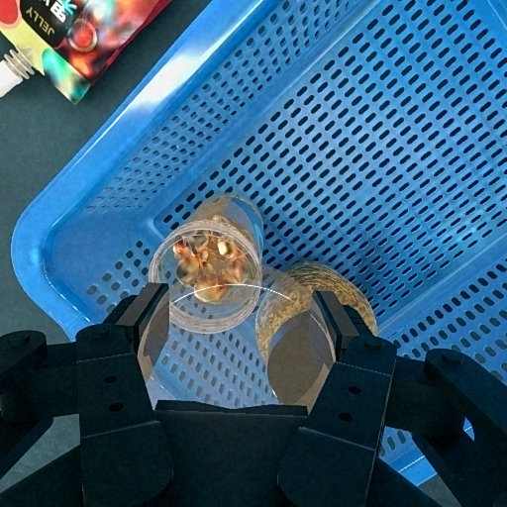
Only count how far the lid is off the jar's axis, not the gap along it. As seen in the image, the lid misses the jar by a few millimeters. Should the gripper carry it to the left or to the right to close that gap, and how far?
To the left, 18.7 mm
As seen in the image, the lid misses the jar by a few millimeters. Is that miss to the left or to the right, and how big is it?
To the right, 18.7 mm
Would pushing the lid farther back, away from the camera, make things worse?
No
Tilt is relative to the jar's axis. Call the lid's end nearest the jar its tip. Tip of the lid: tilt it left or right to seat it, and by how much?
Right by 3°
